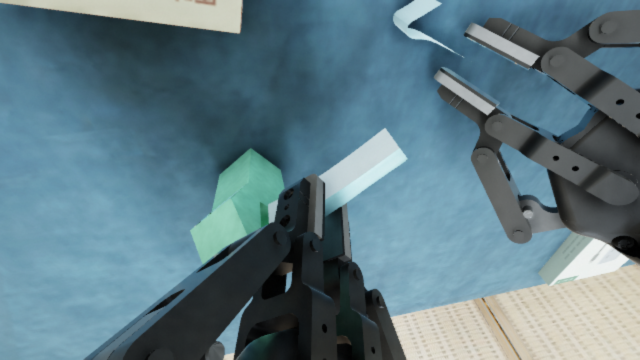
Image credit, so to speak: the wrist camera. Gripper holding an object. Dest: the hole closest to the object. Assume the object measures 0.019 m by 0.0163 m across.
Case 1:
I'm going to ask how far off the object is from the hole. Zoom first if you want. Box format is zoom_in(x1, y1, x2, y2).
zoom_in(210, 110, 390, 290)
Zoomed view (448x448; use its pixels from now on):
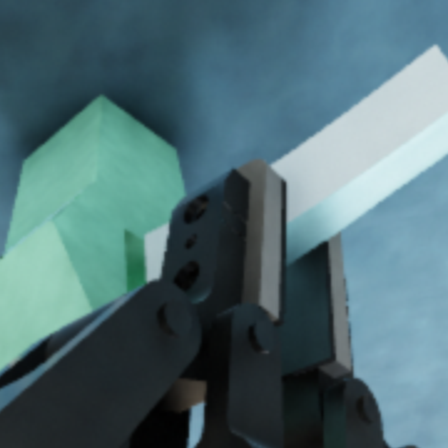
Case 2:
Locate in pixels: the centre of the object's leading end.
(171, 282)
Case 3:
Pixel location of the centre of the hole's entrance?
(154, 277)
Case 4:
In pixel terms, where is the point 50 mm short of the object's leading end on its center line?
(350, 153)
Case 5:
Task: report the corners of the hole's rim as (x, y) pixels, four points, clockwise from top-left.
(124, 228), (177, 259), (185, 327), (127, 297)
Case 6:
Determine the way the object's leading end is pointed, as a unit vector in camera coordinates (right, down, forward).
[-0.77, 0.57, 0.29]
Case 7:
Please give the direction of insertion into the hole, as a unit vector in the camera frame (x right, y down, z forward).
[-0.77, 0.56, 0.32]
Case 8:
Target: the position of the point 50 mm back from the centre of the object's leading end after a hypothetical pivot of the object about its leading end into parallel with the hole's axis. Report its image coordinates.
(350, 155)
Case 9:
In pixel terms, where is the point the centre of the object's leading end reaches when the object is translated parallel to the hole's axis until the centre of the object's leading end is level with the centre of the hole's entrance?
(158, 291)
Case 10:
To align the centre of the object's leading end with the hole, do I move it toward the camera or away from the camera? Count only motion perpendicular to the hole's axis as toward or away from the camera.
Away
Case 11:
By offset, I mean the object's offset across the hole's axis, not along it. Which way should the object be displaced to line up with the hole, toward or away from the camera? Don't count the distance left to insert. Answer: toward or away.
away
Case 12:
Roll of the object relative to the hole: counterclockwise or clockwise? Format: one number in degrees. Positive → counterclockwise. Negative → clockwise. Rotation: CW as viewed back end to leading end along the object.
-4
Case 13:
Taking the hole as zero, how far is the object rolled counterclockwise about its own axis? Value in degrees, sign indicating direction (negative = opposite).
-4
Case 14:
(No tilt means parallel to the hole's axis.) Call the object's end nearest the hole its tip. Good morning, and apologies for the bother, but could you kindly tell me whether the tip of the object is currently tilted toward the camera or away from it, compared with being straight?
Toward
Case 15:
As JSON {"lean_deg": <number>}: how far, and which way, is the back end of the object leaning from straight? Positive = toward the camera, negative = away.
{"lean_deg": -2}
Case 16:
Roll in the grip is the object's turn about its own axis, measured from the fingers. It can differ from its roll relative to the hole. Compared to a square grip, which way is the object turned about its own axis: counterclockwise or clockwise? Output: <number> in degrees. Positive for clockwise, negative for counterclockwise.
-2
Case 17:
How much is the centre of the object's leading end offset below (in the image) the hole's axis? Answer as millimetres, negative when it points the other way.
+3.2
